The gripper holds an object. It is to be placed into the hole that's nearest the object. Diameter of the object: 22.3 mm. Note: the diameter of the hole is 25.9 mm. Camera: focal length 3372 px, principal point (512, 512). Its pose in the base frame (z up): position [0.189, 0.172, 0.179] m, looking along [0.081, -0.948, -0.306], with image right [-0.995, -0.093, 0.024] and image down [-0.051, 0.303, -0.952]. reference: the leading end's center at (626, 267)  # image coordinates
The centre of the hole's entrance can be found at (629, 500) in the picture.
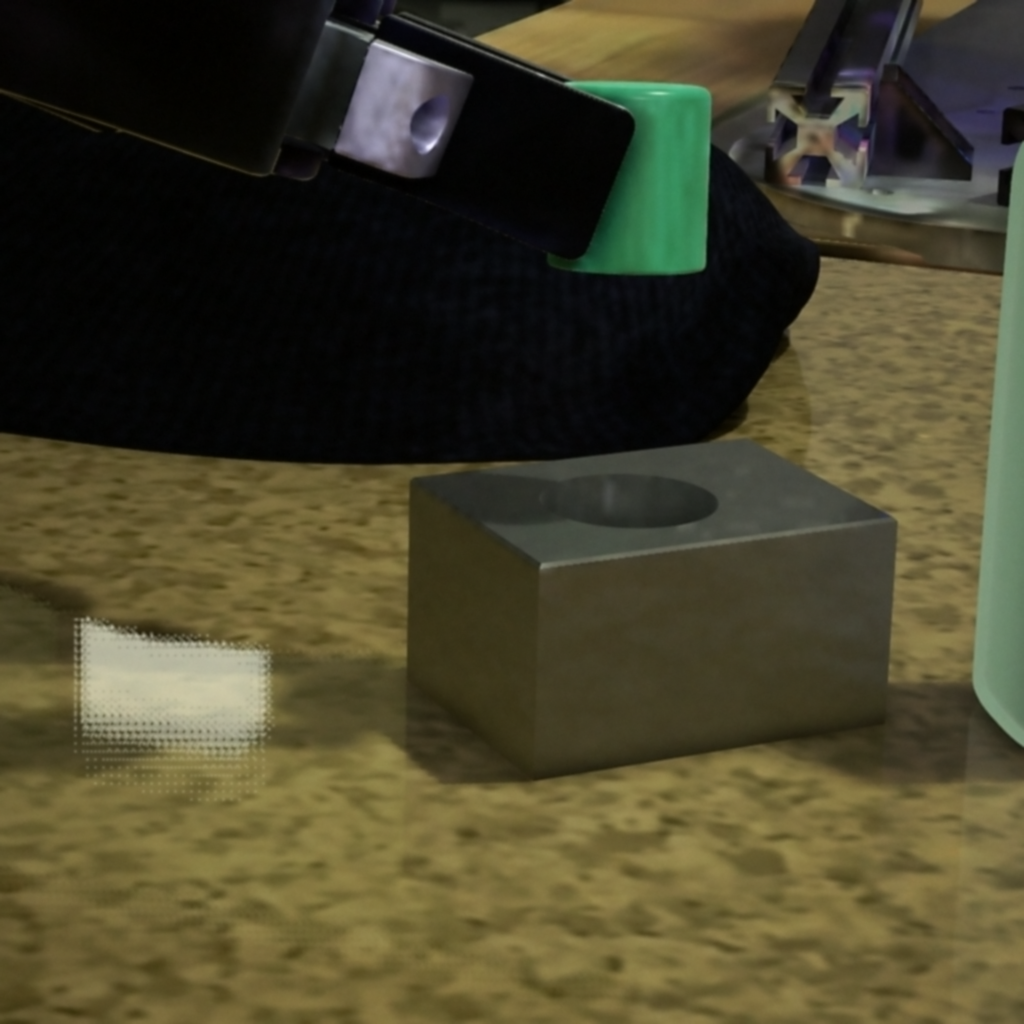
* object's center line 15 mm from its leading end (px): (629, 160)
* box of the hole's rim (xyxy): [539, 474, 718, 528]
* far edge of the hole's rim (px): (629, 474)
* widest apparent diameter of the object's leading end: 157 px
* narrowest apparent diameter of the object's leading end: 15 px
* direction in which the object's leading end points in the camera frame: [-0.03, 0.99, 0.17]
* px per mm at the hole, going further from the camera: 2.1
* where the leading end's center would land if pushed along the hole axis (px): (618, 500)
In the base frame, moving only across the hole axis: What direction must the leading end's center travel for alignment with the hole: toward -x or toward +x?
-x
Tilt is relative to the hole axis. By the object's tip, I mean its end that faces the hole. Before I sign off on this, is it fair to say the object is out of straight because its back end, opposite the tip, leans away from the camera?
Yes
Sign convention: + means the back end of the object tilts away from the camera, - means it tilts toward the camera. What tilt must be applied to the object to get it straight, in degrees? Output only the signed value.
-8
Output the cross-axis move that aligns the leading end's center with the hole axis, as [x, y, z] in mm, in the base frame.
[-1.6, -0.2, 0.0]
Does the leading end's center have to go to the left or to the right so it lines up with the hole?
right
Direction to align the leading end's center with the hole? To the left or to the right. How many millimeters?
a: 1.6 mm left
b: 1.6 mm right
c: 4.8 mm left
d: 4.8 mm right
b
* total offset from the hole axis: 1.6 mm
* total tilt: 8 degrees
